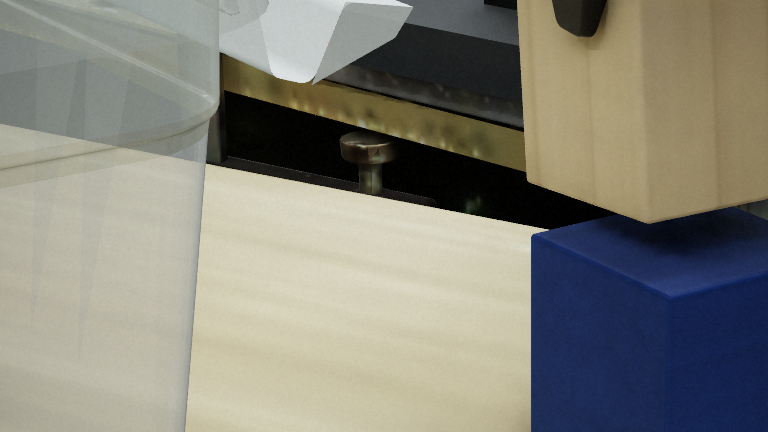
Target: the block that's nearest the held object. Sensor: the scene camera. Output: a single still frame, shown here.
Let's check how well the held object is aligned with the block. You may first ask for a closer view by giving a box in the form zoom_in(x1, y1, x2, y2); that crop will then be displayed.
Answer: zoom_in(338, 0, 768, 430)
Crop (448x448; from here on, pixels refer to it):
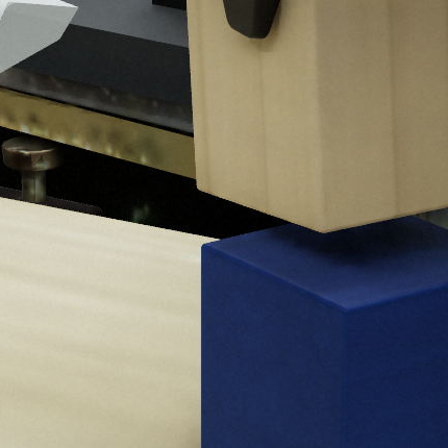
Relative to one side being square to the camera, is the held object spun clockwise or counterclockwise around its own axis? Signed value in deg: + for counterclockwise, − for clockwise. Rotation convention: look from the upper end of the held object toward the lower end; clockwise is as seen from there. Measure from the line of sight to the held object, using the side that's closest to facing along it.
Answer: 34
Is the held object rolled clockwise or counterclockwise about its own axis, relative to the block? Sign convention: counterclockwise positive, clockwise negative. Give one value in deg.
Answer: -4
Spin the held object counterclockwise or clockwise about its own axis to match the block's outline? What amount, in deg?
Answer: 4 degrees counterclockwise
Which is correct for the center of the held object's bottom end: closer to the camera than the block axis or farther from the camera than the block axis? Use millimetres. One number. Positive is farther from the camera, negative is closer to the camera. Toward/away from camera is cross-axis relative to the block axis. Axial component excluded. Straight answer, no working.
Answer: 10.3
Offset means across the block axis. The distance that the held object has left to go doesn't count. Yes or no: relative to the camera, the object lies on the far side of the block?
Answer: Yes
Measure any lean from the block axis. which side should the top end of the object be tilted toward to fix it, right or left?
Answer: right
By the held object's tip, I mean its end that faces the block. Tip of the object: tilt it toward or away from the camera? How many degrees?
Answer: Away, 4°
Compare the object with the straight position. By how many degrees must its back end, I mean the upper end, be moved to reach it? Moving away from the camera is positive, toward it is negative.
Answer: -4°
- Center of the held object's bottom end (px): (355, 191)
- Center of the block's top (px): (364, 252)
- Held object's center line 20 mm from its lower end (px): (351, 102)
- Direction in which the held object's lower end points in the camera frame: [0.07, 0.97, 0.25]
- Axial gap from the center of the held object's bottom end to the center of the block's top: 10.5 mm
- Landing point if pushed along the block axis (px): (354, 236)
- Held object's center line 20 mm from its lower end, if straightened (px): (357, 104)
